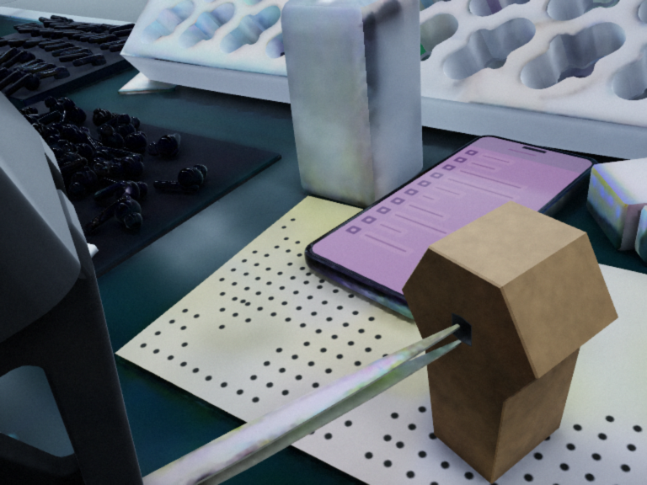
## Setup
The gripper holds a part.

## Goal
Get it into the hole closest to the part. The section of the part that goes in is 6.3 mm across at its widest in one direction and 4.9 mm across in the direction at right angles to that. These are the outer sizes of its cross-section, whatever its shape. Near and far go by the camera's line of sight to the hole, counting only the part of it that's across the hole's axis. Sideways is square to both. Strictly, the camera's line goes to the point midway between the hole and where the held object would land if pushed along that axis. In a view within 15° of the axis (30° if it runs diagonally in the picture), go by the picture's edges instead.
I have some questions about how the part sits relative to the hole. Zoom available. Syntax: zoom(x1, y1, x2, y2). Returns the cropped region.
zoom(360, 270, 520, 430)
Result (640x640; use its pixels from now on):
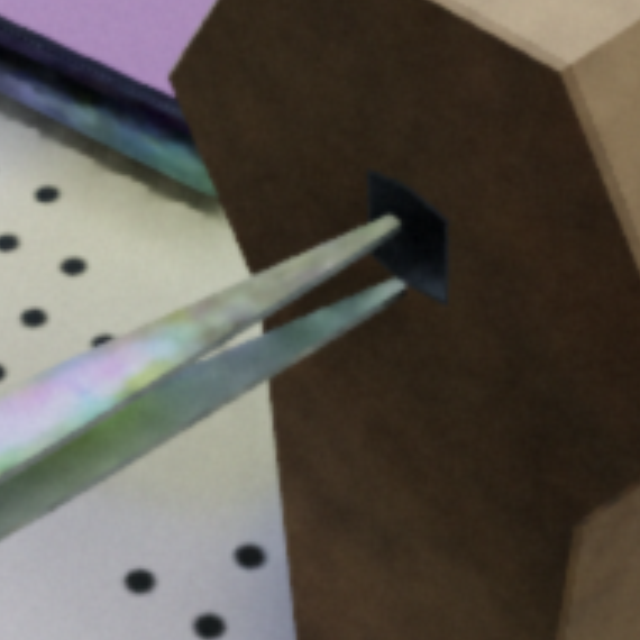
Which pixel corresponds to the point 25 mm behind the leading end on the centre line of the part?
(83, 418)
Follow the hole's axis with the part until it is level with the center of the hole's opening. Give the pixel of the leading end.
(415, 243)
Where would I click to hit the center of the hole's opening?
(407, 236)
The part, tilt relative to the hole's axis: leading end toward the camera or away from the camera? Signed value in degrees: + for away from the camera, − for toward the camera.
-7
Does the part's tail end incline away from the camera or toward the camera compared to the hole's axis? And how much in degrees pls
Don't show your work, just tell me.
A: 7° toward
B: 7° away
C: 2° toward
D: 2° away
B
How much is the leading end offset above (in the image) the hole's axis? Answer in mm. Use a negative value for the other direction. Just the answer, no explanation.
-0.6
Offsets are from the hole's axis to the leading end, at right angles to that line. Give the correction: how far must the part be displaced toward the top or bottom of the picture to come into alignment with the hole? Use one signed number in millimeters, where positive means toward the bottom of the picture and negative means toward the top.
-0.6 mm
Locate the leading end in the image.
(399, 253)
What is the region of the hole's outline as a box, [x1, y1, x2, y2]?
[370, 174, 445, 300]
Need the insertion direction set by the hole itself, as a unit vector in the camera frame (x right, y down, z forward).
[0.81, -0.40, 0.43]
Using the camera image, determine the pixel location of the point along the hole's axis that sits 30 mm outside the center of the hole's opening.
(64, 462)
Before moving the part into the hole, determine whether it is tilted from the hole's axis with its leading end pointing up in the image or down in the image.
down
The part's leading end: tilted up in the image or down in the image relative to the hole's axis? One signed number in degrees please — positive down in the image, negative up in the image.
5
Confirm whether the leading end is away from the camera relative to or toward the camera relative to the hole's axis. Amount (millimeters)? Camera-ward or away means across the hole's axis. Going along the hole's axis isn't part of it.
toward, 0.3 mm
